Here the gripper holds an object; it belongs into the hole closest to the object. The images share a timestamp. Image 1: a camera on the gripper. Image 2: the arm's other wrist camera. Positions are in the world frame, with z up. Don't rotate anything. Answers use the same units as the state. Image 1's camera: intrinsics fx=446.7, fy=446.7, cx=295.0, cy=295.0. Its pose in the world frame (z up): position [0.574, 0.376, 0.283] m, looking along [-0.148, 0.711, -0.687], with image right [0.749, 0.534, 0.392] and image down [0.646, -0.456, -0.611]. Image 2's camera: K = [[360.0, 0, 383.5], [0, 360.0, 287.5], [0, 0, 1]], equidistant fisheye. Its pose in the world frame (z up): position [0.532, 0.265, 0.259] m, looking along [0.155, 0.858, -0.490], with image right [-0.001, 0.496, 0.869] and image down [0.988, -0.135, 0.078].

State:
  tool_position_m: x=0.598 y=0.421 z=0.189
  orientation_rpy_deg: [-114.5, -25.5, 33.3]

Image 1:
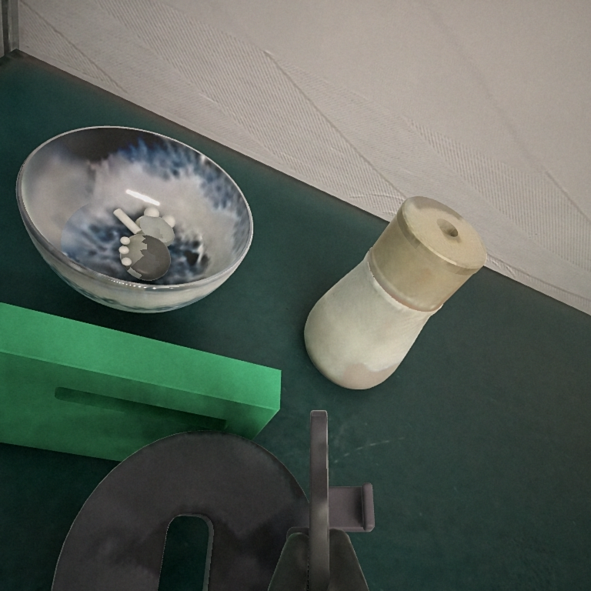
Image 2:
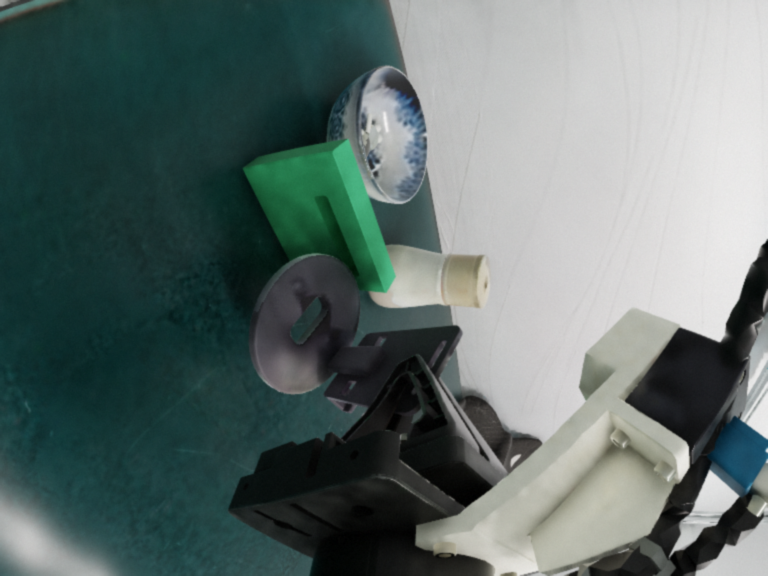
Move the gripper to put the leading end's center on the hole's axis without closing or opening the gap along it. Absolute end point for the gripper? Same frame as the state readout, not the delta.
x=0.575 y=0.405 z=0.188

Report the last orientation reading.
[-114.5, -25.5, 33.3]
